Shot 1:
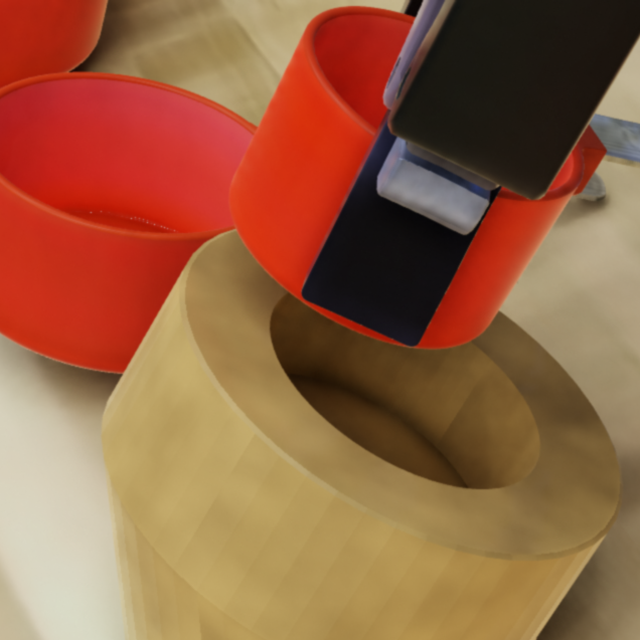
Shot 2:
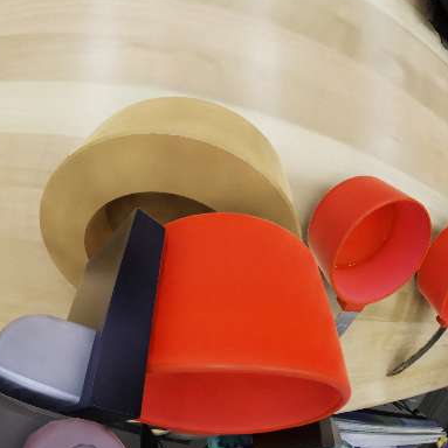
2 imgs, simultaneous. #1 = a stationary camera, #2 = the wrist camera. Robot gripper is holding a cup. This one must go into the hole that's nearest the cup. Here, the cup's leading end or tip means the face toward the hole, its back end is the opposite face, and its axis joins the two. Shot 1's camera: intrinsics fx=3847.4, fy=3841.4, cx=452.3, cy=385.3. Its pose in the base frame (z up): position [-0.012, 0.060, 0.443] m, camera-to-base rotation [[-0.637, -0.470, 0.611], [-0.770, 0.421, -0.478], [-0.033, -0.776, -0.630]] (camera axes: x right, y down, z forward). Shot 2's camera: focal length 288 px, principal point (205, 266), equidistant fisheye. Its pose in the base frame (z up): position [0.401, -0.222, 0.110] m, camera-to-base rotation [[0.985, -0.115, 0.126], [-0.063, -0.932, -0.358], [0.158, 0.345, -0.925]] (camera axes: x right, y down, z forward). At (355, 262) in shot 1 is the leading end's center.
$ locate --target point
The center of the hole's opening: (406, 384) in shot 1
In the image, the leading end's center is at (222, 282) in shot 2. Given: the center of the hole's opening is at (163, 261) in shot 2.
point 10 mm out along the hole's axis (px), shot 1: (433, 341)
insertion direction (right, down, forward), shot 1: [-0.47, 0.74, 0.48]
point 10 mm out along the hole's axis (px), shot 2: (157, 286)
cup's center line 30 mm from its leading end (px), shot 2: (219, 391)
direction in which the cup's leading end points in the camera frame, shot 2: [0.05, -0.74, 0.67]
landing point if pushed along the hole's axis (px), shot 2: (223, 252)
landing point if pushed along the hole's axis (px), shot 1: (324, 312)
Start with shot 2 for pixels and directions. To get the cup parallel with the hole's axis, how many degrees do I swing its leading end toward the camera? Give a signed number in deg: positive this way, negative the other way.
0
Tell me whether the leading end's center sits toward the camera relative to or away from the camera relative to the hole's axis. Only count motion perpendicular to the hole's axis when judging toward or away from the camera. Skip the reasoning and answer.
toward
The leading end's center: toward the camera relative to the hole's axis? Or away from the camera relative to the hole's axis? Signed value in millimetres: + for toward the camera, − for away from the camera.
8
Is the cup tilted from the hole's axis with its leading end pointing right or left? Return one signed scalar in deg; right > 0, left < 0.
-1
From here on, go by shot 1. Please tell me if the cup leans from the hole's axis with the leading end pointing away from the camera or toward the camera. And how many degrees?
toward, 1°
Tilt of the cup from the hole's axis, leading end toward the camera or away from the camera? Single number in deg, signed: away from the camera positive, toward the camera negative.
-1
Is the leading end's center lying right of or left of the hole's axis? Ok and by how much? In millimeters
left, 19 mm
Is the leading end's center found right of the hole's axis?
no
